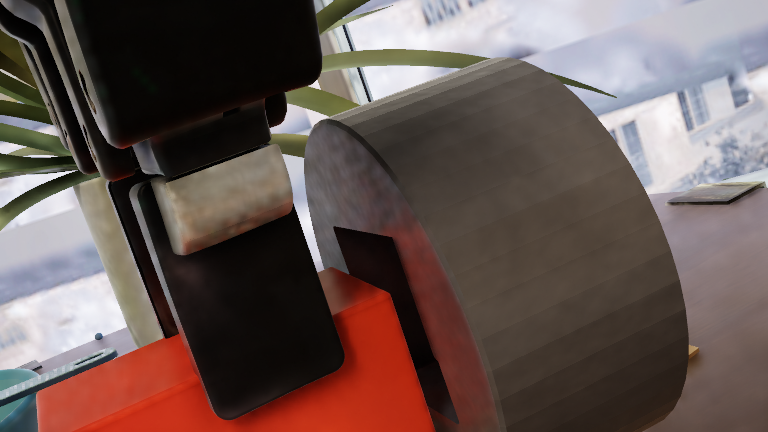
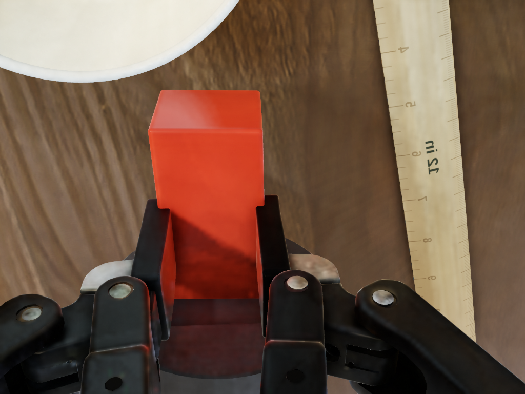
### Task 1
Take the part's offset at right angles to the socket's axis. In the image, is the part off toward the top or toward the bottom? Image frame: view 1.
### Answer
Bottom
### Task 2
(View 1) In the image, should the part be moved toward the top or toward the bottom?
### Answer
Top
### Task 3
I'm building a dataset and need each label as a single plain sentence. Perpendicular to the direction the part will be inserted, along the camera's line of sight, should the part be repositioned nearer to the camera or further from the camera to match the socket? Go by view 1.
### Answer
It should be repositioned nearer to the camera.
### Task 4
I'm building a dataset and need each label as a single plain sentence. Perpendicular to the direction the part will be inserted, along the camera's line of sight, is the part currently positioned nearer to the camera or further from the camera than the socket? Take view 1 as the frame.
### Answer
It is positioned further from the camera.
